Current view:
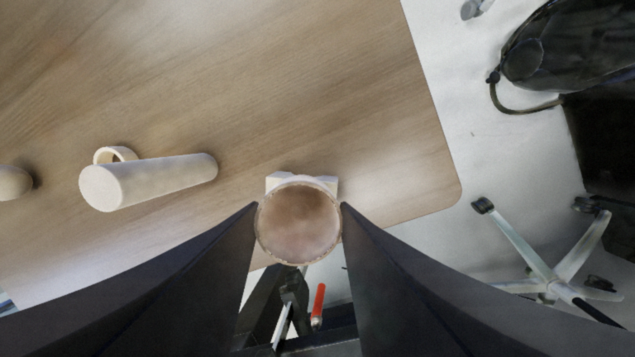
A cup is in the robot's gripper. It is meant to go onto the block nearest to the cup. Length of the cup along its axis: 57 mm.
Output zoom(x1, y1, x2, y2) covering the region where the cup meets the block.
zoom(210, 140, 350, 280)
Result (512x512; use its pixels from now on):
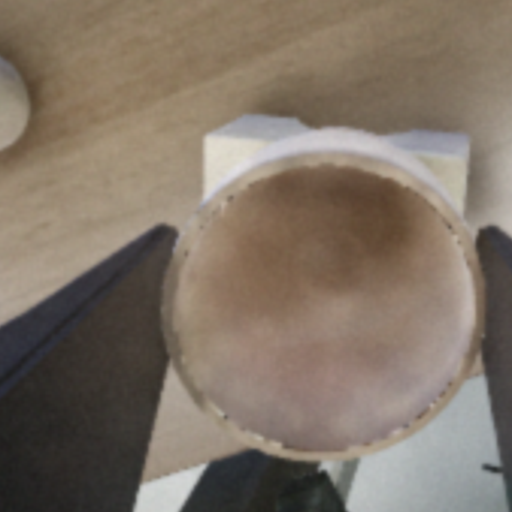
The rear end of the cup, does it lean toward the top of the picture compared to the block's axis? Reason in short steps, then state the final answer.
Leading end at (336, 218)
50 mm back along its center line: (328, 294)
If it were straight, that would be at (267, 320)
The difference has a component of 26.3 px toward the top of the picture
At about 6.01 px/mm, that's 26.3 / 6.01 = 4.4 mm
Its rear end leans asin(4.4 / 50) = 5° that way, so its leading end points toward the bottom of the picture
=> yes
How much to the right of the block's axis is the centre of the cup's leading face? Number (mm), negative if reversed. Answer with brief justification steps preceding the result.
Leading end at (336, 218), block at (329, 207)
Gap along the axis ≈ 5.7 mm
Pushed straight on, it lands at (342, 210)
Its miss has a component of 12.4 px to the right
Scale that way ≈ 4.25 px/mm
Offset = 12.4 / 4.25 = 2.9 mm
=> +2.9
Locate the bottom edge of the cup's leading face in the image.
(338, 307)
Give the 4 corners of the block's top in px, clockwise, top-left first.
(203, 133), (467, 157), (456, 281), (202, 252)
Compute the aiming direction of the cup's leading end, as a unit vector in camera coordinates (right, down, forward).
[-0.05, -0.12, 0.99]
